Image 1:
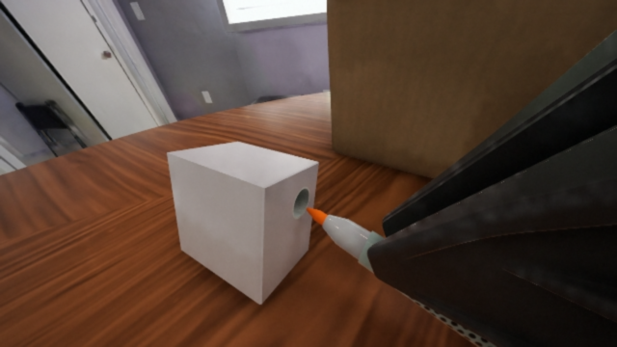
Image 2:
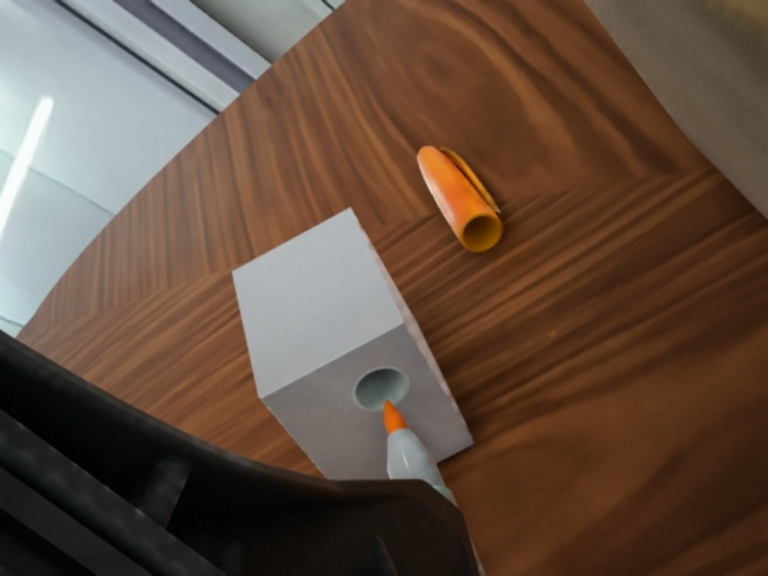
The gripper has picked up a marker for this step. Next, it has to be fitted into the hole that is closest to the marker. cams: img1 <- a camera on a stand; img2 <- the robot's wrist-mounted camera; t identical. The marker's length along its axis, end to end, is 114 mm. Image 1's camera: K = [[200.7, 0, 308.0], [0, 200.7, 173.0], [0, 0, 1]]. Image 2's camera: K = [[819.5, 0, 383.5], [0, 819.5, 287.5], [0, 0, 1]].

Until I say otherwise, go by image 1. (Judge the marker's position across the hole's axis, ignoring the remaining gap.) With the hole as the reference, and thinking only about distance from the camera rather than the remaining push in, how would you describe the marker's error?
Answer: Further from the camera than the target

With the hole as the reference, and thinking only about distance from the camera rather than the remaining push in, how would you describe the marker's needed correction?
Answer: Closer to the camera

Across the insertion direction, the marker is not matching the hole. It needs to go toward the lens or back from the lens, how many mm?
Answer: Toward the lens, 1 mm.

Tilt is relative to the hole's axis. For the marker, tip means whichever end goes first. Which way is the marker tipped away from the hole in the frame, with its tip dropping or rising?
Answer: rising

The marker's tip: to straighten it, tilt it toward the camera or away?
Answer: Away, by 4°.

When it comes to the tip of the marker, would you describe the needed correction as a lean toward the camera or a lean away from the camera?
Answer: Away

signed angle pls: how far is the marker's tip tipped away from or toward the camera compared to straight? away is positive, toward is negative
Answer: -4°

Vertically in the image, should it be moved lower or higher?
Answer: Higher

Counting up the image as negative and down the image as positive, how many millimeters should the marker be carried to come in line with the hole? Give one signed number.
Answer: -1 mm

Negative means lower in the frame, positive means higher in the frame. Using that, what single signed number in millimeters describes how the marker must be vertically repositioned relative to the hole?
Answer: +1 mm
